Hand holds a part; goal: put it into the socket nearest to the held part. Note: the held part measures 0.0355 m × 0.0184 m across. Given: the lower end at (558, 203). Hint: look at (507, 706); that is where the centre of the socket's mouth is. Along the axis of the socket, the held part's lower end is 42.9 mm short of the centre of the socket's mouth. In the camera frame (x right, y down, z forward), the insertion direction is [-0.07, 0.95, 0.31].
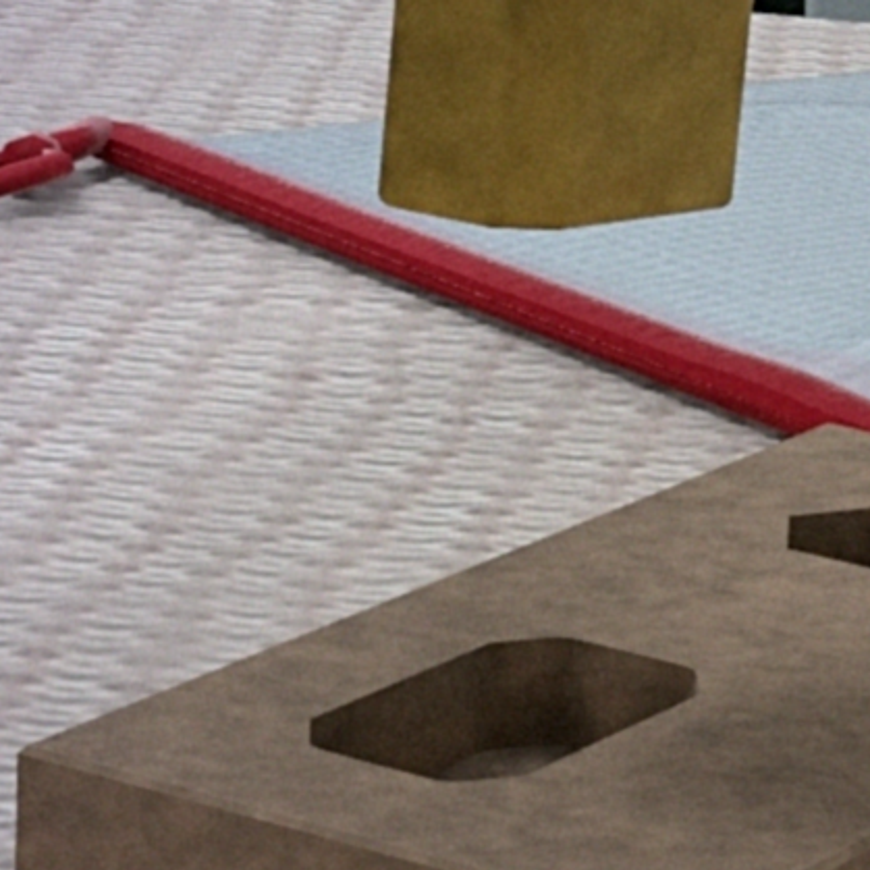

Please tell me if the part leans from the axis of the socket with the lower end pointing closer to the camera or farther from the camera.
Closer
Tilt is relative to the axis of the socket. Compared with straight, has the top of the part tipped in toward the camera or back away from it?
It has tipped 5 degrees back away from the camera.
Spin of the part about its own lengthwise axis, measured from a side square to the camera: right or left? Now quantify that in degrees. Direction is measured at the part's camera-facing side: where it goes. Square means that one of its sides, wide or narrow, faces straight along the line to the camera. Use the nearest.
Left, 33°
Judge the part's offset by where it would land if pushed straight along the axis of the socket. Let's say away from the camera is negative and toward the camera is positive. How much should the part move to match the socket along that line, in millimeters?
+4 mm
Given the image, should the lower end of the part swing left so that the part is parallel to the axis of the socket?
No
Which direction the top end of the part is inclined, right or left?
It is inclined to the right.
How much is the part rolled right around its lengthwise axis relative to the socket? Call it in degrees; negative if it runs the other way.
-1
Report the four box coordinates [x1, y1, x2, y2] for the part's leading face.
[376, 175, 731, 232]
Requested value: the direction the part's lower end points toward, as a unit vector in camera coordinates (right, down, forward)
[-0.11, 0.97, 0.23]
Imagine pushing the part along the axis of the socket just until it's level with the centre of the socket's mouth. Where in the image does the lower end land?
(534, 692)
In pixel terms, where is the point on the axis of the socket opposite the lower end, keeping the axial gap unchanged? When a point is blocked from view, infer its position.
(531, 213)
